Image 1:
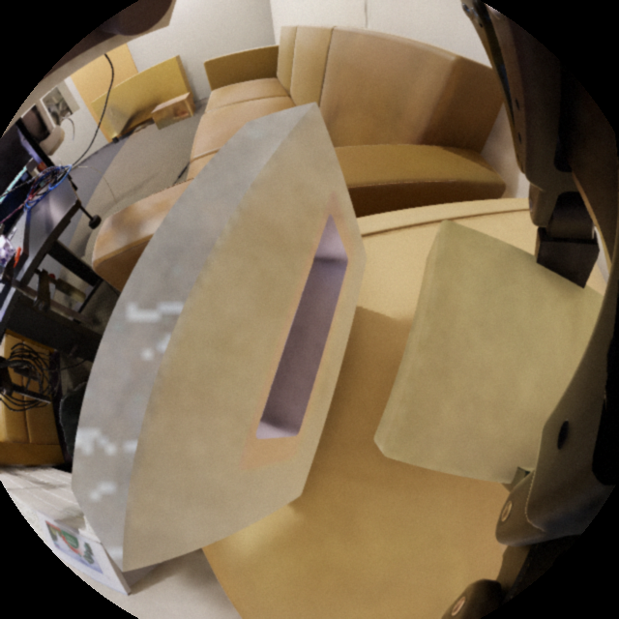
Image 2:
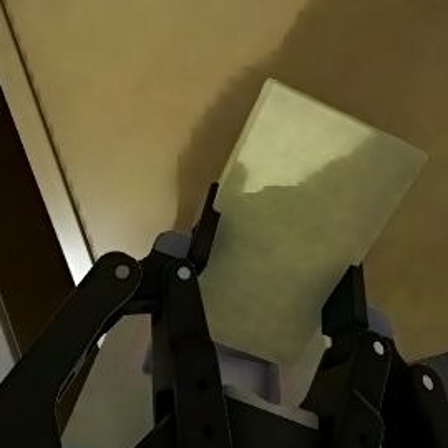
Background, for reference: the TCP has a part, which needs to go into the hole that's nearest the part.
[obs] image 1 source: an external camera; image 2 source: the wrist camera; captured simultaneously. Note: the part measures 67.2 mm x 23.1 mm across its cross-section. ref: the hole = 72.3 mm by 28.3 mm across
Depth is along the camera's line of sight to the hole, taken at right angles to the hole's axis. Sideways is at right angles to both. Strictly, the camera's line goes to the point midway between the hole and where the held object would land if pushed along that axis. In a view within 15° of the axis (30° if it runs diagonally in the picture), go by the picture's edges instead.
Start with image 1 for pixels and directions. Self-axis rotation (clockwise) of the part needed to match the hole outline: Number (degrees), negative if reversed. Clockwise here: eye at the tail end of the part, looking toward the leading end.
-0.3

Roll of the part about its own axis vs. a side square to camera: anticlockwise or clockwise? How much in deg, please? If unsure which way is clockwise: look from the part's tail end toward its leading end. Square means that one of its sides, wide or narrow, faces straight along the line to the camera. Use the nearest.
21.9 deg clockwise

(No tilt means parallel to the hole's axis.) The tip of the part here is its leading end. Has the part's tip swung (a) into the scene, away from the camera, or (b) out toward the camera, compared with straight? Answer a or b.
b

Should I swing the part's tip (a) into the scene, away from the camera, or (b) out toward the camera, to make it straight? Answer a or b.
a

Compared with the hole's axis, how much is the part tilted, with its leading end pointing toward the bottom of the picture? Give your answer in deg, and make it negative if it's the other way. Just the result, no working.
-9.6

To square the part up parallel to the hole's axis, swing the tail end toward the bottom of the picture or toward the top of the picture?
up

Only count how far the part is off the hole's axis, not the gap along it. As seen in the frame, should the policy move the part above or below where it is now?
Below

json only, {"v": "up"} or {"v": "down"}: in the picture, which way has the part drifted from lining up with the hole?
{"v": "up"}

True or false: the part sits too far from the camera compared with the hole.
False
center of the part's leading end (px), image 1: [415, 328]
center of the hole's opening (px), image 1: [314, 326]
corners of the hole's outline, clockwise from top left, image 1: [330, 211], [348, 259], [297, 435], [254, 439]
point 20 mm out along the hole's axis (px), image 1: [376, 336]
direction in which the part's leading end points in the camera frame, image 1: [-0.91, -0.30, 0.29]
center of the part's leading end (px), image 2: [227, 327]
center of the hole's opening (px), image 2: [215, 360]
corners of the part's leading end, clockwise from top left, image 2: [166, 287], [284, 331], [292, 371], [156, 323]
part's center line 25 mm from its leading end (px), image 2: [249, 287]
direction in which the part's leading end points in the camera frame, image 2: [-0.42, 0.88, 0.24]
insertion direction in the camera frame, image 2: [-0.32, 0.84, 0.43]
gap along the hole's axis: 30.9 mm
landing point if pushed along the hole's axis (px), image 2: [209, 363]
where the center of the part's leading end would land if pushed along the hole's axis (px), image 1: [314, 314]
